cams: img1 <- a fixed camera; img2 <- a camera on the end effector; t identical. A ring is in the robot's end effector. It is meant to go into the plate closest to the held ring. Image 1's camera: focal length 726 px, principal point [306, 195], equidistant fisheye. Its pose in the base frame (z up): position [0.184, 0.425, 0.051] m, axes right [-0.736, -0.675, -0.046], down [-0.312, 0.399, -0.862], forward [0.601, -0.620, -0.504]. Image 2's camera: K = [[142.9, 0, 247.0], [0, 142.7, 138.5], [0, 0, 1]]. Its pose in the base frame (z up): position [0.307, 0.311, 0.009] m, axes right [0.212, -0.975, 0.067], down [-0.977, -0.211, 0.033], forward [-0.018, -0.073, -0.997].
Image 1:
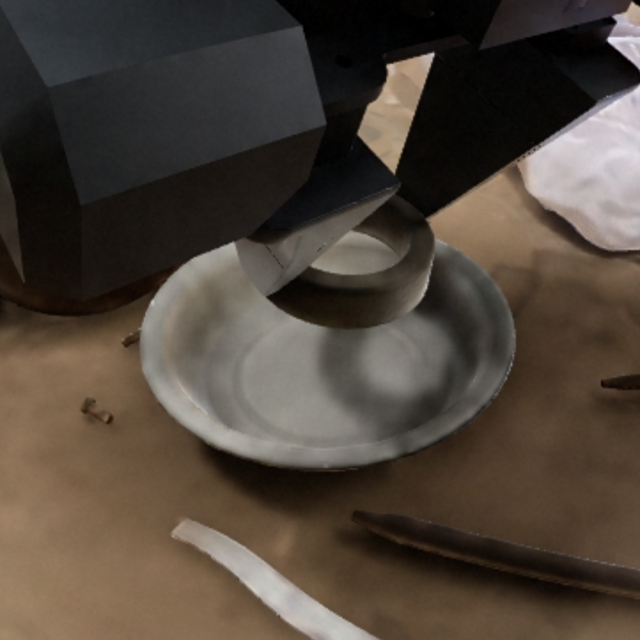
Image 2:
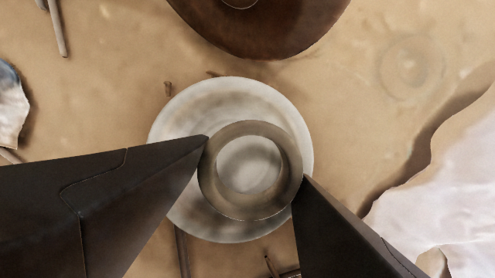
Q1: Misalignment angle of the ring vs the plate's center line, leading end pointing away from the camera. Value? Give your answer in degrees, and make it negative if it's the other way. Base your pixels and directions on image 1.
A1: +3.8
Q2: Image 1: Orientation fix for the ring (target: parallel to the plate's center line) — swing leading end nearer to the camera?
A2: yes
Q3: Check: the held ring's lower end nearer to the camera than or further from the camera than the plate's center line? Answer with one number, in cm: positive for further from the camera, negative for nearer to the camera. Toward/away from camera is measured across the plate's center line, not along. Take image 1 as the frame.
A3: +0.86
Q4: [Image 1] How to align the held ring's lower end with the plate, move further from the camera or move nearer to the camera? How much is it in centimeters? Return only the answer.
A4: 0.86 cm nearer
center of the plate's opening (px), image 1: [326, 317]
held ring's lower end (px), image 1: [340, 269]
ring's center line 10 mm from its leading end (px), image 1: [343, 240]
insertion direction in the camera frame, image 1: [0.05, 0.86, 0.50]
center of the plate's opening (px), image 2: [232, 161]
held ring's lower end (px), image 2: [249, 164]
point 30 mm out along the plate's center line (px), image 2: [229, 175]
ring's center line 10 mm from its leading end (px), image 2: [250, 170]
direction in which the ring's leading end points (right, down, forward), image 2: [-0.06, -0.16, 0.98]
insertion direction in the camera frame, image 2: [-0.07, -0.03, 1.00]
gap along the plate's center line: 1.03 cm
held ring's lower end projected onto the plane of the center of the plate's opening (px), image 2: [248, 160]
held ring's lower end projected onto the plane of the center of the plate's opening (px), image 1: [341, 297]
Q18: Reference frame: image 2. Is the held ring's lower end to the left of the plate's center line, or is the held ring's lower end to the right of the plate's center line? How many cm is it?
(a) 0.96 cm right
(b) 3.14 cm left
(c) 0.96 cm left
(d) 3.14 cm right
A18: a
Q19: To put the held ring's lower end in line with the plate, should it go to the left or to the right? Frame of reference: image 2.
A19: left
